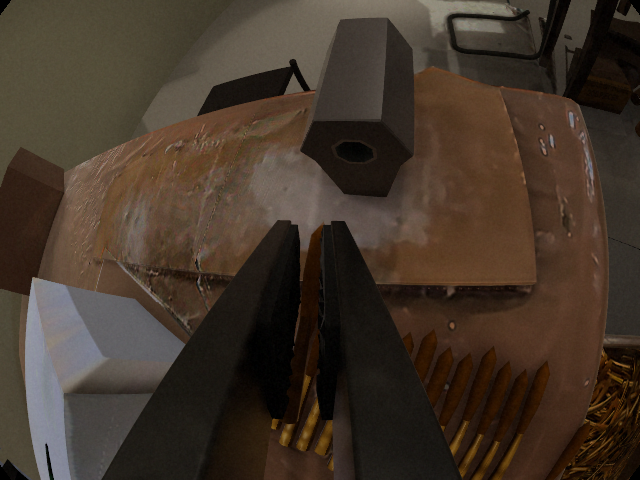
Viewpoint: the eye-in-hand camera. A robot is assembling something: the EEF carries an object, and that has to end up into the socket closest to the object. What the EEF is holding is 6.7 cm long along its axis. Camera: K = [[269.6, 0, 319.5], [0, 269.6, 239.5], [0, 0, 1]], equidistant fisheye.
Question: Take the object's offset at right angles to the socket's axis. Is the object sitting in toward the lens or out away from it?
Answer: out
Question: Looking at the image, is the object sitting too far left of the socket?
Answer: Yes
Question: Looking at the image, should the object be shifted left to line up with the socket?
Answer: No
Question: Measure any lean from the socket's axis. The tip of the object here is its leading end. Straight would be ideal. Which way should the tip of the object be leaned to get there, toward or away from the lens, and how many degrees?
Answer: Away from the lens, 4°
